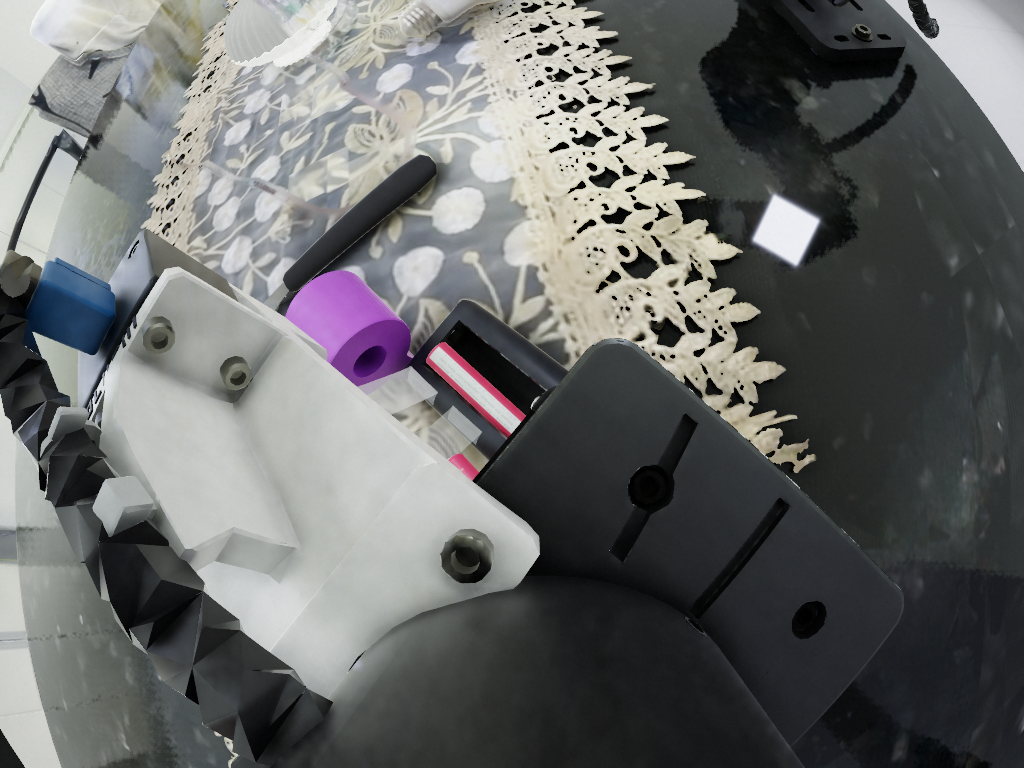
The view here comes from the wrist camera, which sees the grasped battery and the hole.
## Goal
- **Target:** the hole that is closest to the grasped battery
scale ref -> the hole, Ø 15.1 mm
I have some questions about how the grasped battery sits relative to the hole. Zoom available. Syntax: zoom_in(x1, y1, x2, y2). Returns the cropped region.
zoom_in(300, 300, 490, 490)
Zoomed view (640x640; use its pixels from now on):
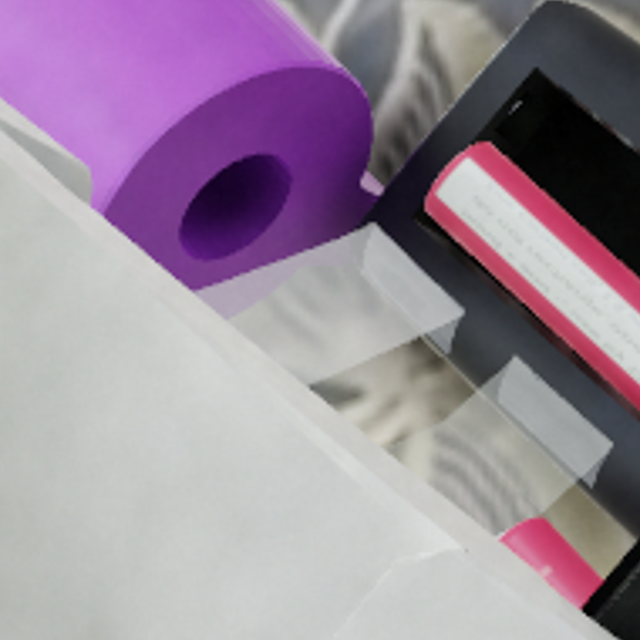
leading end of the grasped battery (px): (499, 542)
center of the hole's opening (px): (236, 208)
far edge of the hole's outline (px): (260, 235)
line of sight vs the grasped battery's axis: 71°
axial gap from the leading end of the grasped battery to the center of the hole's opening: 4.70 cm
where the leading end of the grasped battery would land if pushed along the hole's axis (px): (238, 253)
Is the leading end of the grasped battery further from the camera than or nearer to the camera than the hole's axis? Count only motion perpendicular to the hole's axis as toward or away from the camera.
further
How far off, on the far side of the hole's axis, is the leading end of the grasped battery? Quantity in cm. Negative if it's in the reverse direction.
0.73
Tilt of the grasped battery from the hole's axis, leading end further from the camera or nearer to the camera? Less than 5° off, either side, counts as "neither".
neither
